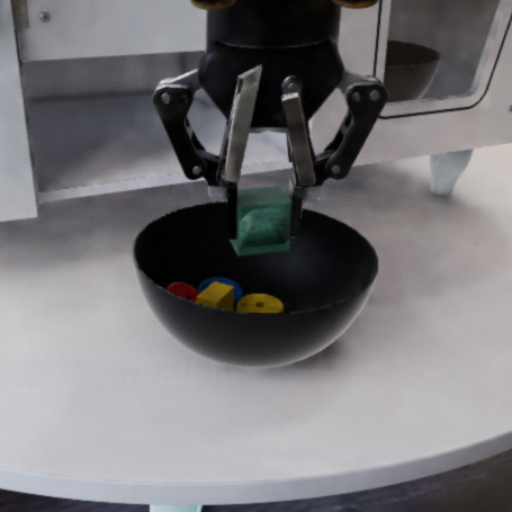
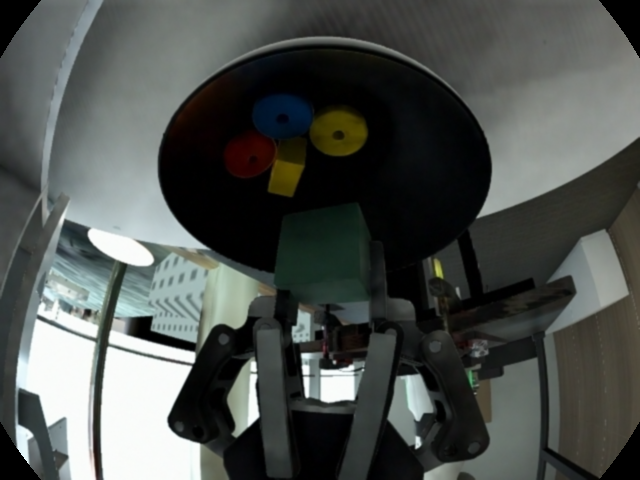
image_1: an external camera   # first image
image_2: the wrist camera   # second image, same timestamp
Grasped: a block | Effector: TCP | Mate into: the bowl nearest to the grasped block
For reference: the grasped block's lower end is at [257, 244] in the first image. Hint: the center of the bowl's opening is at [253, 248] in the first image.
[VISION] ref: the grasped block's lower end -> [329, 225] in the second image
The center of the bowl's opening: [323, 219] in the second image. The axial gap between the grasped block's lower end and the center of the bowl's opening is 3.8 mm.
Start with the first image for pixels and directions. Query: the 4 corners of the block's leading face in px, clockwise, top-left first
[227, 237], [276, 232], [290, 251], [237, 256]
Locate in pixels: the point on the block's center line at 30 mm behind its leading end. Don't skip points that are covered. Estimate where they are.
[259, 204]
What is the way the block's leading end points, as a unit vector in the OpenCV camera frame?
[0.03, 0.84, 0.54]
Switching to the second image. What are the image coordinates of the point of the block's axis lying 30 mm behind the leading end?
[326, 282]
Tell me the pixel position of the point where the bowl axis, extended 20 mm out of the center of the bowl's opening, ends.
[323, 254]
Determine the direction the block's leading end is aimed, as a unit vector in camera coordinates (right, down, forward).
[0.06, -0.86, 0.50]
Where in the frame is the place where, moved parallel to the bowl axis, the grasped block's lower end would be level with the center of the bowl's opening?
[329, 219]
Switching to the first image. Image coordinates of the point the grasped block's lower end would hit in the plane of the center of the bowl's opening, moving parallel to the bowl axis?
[257, 248]
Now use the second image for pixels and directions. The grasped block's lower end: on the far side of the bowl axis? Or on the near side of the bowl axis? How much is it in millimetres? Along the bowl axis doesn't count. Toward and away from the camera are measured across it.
far side, 0.5 mm
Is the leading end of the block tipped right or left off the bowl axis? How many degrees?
right, 2 degrees
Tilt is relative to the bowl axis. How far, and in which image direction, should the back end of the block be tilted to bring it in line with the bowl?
2° to the right
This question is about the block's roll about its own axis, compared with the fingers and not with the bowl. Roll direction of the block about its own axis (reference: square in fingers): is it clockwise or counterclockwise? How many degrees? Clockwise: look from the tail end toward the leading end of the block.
counterclockwise, 14 degrees
